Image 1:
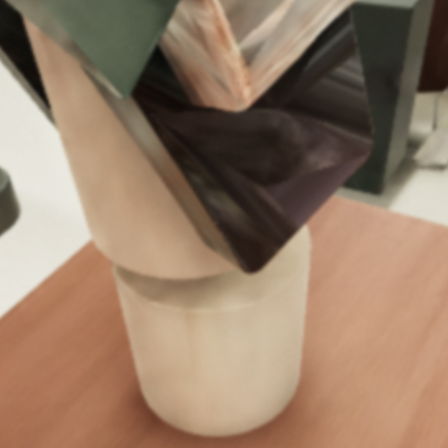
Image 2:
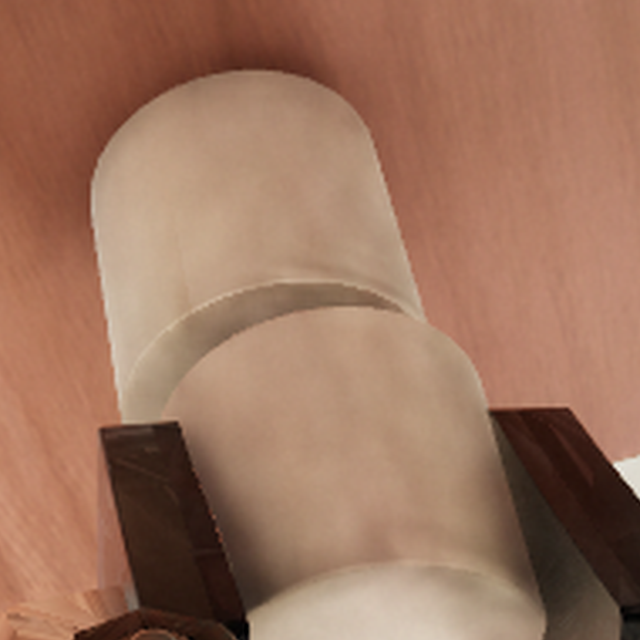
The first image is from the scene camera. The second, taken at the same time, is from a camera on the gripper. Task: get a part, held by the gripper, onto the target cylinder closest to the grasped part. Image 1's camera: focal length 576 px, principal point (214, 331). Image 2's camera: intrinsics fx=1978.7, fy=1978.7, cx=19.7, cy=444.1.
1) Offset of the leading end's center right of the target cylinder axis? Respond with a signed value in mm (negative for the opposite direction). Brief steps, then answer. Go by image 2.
Leading end at (318, 427), target cylinder at (279, 398)
Gap along the axis ≈ 4.3 mm
Pushed straight on, it lands at (310, 392)
Its miss has a component of 31.5 px right
Scale that way ≈ 11.18 px/mm
Offset = 31.5 / 11.18 = 2.8 mm
Final answer: +2.8

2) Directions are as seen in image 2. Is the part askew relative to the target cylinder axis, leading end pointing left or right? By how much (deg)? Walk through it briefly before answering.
Leading end at (318, 427)
20 mm back along its center line: (359, 597)
If it were straight, that would be at (364, 604)
The difference has a component of 3.3 px left
At about 12.37 px/mm, that's 3.3 / 12.37 = 0.3 mm
Its tail end leans asin(0.3 / 20) = 1° that way, so its leading end points right
Final answer: 1° right

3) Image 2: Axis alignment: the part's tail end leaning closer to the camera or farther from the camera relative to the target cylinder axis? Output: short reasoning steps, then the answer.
Leading end at (318, 427)
20 mm back along its center line: (359, 597)
If it were straight, that would be at (364, 604)
The difference has a component of 7.2 px closer to the camera
At about 7.32 px/mm, that's 7.2 / 7.32 = 1.0 mm
Its tail end leans asin(1.0 / 20) = 3° that way, so its leading end points farther from the camera
Final answer: Closer
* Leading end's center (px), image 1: (191, 208)
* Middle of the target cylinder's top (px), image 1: (209, 239)
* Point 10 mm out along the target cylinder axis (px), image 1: (203, 178)
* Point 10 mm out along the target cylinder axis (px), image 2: (299, 481)
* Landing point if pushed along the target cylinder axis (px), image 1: (194, 233)

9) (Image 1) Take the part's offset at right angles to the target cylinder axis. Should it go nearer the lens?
Yes

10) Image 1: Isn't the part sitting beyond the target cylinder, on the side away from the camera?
Yes

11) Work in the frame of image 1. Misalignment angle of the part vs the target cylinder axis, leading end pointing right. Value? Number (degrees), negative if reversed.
+1

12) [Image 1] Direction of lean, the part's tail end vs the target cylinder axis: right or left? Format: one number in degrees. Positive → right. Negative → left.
-1
